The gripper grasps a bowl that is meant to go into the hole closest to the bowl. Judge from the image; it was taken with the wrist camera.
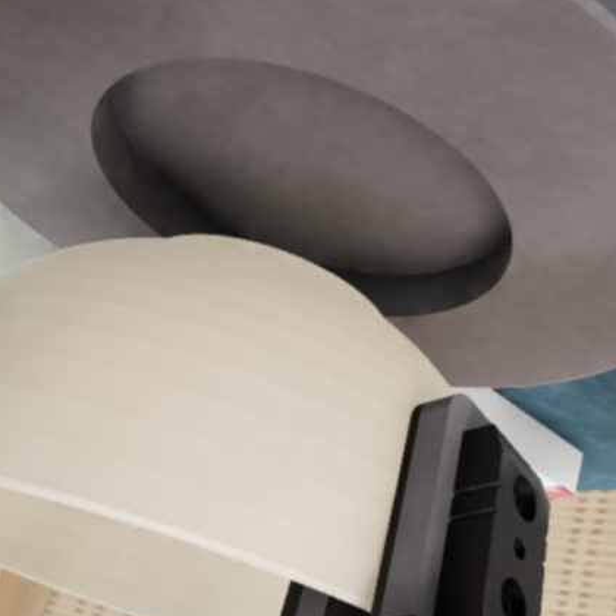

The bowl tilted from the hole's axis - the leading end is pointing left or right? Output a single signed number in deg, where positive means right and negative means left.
1
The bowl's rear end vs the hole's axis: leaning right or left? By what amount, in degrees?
1° left
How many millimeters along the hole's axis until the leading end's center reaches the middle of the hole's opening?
13 mm
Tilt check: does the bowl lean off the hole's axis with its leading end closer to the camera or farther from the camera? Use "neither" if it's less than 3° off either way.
neither
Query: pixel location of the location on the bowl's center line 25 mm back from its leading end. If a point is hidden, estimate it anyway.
(226, 421)
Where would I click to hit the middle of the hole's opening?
(299, 210)
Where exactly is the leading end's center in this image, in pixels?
(267, 307)
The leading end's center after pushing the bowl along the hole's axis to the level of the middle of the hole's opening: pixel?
(286, 249)
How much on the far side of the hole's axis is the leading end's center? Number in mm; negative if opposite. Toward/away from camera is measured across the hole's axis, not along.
17
